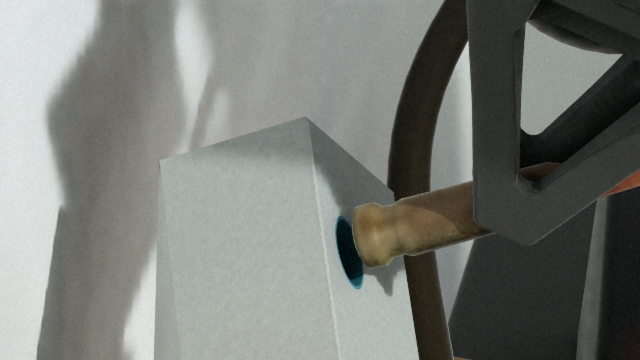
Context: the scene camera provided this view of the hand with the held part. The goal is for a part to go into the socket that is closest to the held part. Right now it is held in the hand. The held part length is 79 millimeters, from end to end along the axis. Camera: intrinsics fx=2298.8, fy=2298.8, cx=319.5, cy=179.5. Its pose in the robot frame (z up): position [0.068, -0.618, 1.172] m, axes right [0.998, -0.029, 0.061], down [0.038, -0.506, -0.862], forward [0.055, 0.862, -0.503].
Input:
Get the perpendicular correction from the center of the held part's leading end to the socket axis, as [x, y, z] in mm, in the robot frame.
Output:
[1.3, -0.1, -2.6]

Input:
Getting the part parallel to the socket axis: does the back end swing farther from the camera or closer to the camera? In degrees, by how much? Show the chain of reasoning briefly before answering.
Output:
If it were straight, the part would be seen about 72° from end-on
It's seen about 72° from end-on
Its back end leans 72 - 72 = 0°
Final answer: 0°

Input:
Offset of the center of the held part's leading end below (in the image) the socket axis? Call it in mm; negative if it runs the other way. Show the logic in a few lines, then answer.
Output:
Leading end at (359, 238), socket at (349, 252)
Gap along the axis ≈ 3.9 mm
Pushed straight in, it lands at (344, 243)
Its miss has a component of 10.6 px up in the image
Scale that way ≈ 4.26 px/mm
Offset = 10.6 / 4.26 = 2.5 mm
Final answer: -2.5

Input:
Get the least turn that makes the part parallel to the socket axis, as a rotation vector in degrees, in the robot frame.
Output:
[0, -1, 0]
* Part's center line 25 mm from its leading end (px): (459, 212)
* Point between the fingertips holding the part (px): (501, 212)
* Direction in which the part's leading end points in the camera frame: [-0.91, 0.25, 0.32]
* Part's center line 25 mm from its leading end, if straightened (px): (459, 210)
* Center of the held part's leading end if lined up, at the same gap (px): (364, 248)
